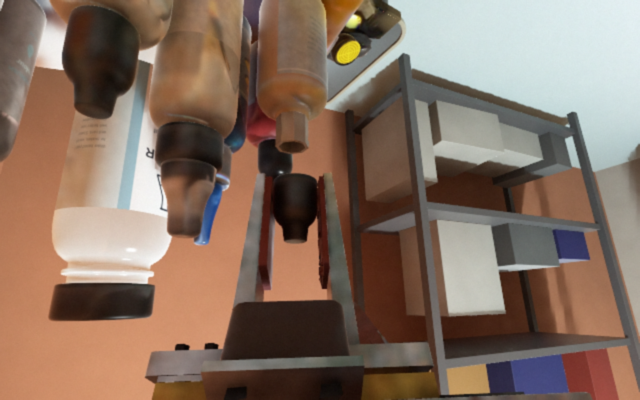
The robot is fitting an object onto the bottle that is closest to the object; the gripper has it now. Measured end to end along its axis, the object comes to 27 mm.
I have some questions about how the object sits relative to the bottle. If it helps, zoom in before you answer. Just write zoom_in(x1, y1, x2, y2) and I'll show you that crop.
zoom_in(240, 130, 390, 280)
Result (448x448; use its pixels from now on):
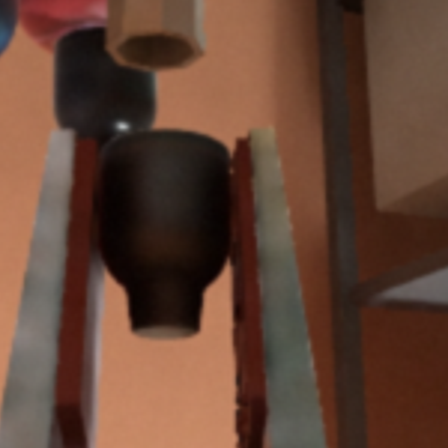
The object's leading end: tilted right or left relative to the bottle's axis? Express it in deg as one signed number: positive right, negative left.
0.3
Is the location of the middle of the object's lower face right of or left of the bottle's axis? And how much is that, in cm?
0.2 cm right
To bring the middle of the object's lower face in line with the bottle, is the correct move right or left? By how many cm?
0.2 cm left
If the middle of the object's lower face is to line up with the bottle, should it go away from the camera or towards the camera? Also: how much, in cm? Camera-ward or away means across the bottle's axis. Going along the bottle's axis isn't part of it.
0.1 cm towards
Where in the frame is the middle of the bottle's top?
[155, 51]
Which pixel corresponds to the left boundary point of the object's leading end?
[99, 153]
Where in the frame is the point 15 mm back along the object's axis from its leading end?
[165, 250]
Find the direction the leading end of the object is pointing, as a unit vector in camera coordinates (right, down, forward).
[-0.02, -0.94, 0.33]
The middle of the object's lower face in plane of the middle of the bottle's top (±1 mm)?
no
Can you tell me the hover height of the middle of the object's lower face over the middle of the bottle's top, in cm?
1.6
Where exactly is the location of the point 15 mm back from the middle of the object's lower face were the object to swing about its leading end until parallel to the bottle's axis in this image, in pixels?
[165, 251]
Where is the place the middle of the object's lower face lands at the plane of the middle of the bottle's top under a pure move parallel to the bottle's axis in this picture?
[165, 54]
